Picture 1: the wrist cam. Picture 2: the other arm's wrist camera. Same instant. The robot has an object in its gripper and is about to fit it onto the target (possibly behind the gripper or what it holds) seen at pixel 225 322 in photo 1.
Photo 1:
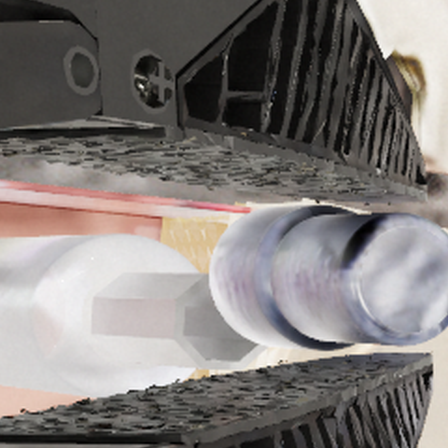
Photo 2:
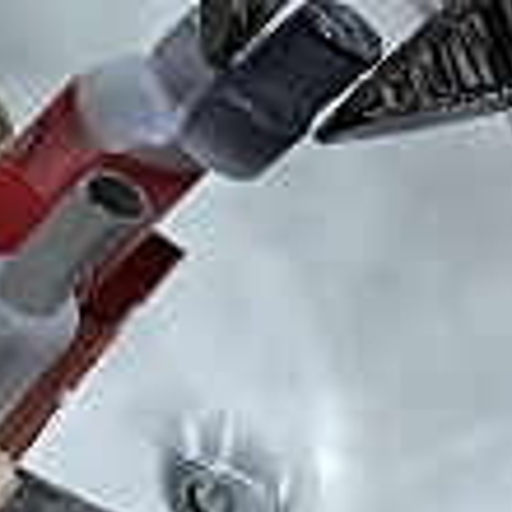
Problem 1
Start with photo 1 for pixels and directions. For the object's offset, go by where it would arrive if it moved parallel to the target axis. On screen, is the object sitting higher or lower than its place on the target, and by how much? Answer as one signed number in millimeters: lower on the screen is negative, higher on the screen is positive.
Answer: +7.2 mm
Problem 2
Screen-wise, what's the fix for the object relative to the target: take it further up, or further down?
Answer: Take it further down on the screen.
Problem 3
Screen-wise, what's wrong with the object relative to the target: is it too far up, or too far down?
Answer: It's too far up on the screen.
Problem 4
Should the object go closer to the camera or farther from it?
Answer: Farther
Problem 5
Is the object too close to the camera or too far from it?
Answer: Too close
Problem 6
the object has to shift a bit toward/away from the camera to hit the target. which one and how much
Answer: away, 1.8 mm
